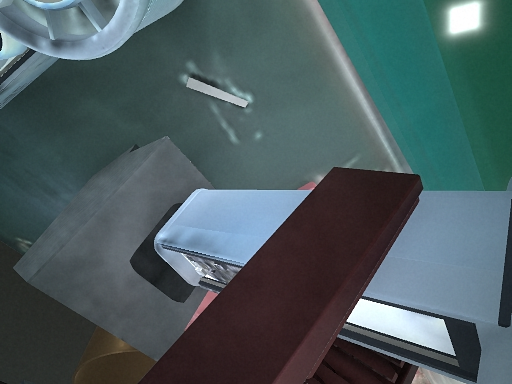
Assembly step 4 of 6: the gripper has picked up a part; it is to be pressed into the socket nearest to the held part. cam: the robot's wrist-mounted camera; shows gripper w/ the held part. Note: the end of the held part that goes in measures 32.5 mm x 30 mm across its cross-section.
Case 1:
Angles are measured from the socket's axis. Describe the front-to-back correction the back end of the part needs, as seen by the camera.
Leaning toward the camera
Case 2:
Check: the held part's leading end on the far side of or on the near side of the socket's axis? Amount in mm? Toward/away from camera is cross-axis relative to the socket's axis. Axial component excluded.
3.8 mm to the far side
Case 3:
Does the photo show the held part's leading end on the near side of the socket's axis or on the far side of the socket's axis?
Far side
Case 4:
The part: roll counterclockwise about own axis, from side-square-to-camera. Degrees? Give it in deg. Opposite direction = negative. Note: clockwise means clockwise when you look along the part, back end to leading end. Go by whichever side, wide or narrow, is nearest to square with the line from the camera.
-32
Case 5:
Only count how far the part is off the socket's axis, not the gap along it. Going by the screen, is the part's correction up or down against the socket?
The correction is down on the screen.
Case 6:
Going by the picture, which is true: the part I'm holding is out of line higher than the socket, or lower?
higher
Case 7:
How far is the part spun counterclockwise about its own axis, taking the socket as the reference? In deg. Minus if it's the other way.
-3
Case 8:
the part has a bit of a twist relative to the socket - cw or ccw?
cw
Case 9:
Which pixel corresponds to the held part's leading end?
(197, 236)
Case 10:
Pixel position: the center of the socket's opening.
(180, 251)
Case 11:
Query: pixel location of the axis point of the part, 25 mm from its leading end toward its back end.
(238, 243)
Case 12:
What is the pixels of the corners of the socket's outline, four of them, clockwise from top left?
(178, 197), (224, 241), (182, 307), (124, 264)
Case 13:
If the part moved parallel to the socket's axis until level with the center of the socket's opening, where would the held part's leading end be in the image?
(190, 235)
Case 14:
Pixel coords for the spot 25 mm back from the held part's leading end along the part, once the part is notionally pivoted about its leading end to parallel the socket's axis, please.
(234, 238)
